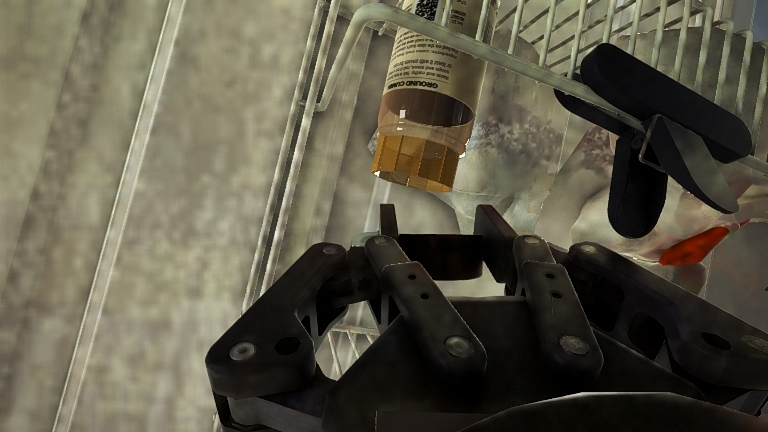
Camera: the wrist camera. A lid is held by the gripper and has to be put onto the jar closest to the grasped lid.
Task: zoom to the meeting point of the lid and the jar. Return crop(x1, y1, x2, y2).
crop(320, 30, 600, 310)
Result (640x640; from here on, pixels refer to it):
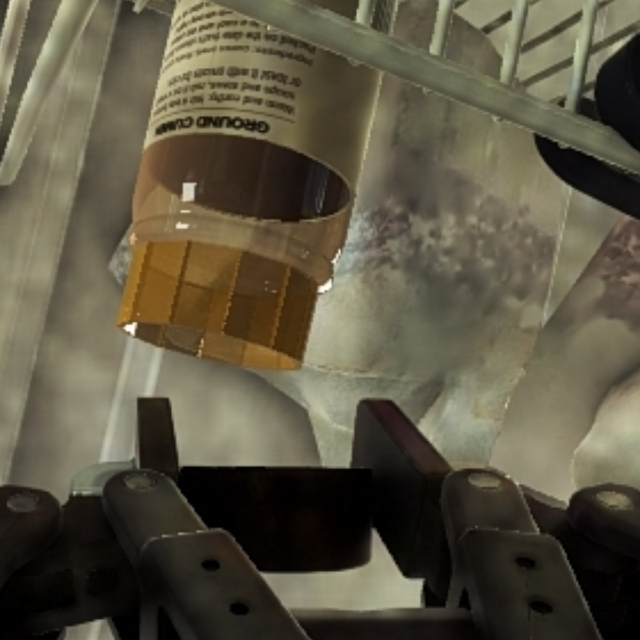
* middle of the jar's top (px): [209, 348]
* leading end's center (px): [264, 467]
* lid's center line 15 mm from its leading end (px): [264, 537]
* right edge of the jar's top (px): [303, 367]
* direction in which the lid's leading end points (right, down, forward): [0.01, -1.00, 0.05]
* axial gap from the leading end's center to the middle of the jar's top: 20.9 mm
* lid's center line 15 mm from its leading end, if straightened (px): [249, 535]
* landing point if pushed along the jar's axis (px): [285, 372]
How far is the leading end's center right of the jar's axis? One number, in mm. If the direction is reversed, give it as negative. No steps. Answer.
16.6
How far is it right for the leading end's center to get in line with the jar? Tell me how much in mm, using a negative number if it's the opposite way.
-16.6
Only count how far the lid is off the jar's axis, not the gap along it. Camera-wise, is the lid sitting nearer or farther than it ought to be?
farther
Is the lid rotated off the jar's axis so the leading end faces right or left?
left
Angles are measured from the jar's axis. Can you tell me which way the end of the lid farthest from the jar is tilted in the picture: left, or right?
Right
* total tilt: 12°
